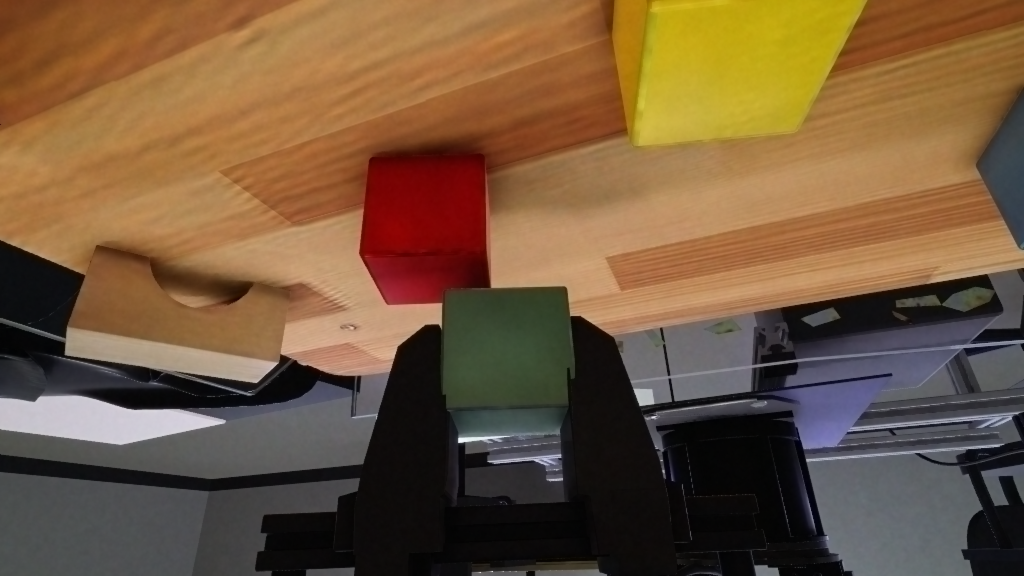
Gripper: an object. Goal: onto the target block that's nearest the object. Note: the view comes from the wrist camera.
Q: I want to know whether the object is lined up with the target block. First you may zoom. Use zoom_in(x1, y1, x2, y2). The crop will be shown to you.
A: zoom_in(250, 60, 720, 530)
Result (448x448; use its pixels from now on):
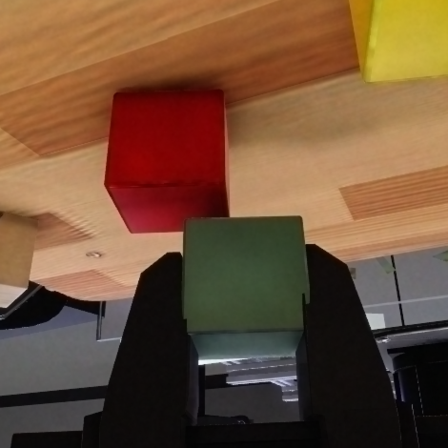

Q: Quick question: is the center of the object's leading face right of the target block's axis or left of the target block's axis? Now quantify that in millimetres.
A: right, 18.9 mm

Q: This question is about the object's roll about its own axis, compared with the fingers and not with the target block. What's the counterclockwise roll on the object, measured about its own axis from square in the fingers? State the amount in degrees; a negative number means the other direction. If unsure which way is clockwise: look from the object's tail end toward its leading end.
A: -1.0

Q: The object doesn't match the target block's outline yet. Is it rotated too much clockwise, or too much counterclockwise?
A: It's rotated too much clockwise.

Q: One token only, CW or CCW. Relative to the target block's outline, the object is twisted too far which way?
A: CW

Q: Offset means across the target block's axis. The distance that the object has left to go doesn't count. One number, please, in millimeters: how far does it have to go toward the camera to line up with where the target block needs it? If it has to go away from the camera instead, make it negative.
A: +1.1 mm

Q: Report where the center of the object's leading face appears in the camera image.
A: (242, 240)

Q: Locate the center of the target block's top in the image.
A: (172, 211)

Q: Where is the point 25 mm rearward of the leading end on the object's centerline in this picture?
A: (246, 333)

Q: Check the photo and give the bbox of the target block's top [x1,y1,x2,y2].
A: [101, 182, 230, 235]

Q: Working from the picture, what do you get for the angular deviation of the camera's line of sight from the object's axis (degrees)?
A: 65.9°

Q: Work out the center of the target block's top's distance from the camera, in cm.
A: 13.9 cm

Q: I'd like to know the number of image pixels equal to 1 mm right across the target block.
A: 3.7

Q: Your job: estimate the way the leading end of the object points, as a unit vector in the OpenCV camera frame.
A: [-0.04, -0.89, 0.45]

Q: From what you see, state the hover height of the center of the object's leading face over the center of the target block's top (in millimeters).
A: 8.0 mm

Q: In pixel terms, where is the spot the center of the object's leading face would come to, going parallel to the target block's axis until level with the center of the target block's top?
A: (242, 213)

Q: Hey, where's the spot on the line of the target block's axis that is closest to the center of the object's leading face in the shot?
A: (171, 238)
